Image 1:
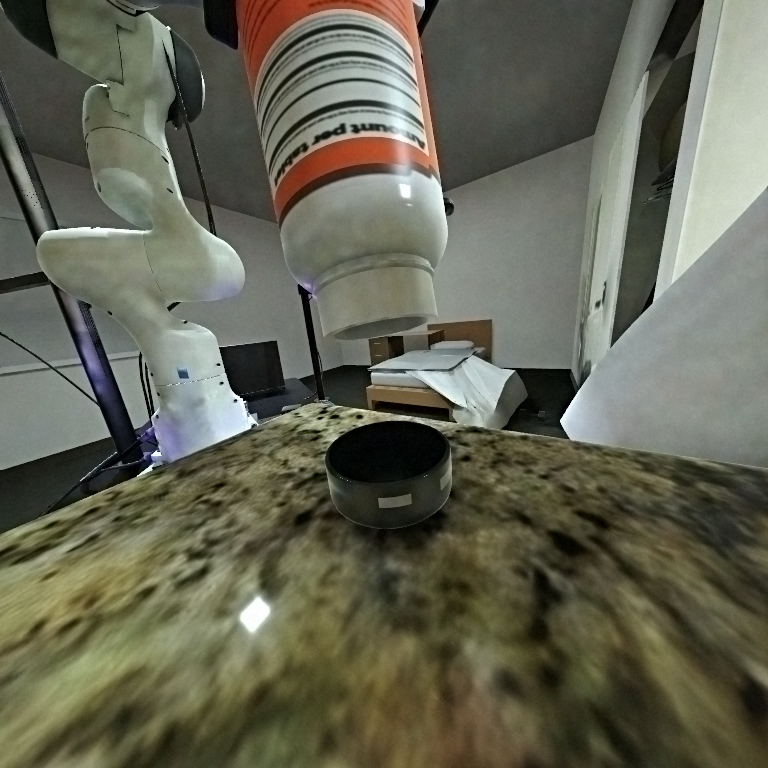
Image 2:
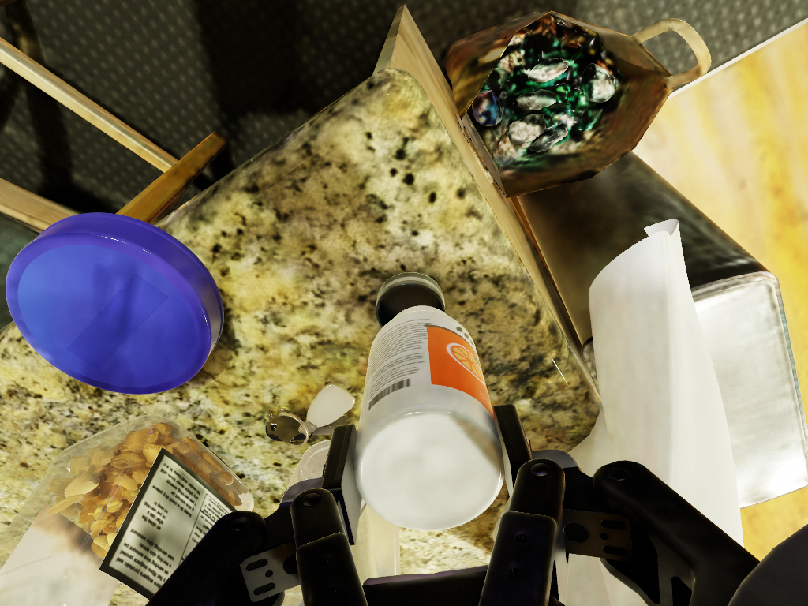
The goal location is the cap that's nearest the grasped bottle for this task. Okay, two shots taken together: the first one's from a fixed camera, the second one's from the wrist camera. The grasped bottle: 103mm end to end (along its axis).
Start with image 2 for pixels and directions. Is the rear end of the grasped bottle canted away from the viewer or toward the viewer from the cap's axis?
toward

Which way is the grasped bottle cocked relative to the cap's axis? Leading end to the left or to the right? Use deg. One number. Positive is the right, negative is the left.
-0.6

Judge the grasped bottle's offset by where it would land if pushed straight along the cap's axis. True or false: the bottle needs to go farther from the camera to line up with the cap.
True

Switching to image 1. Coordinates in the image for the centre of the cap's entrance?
(386, 445)

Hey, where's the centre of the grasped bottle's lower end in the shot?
(380, 329)

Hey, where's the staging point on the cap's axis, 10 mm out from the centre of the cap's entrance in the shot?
(383, 416)

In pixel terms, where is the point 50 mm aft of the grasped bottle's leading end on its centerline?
(352, 170)

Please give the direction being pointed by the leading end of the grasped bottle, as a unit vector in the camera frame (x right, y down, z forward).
[0.18, 0.98, 0.06]

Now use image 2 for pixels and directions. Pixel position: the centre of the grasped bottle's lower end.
(421, 339)

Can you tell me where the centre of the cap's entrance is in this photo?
(410, 313)

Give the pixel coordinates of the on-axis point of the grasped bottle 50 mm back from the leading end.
(424, 390)

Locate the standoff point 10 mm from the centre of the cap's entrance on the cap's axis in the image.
(410, 323)

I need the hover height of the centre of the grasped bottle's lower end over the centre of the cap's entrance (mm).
36.1 mm

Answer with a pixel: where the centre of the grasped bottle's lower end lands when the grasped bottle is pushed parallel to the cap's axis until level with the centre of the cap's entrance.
(420, 300)

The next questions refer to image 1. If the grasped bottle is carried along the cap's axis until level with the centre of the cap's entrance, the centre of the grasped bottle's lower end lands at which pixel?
(391, 430)
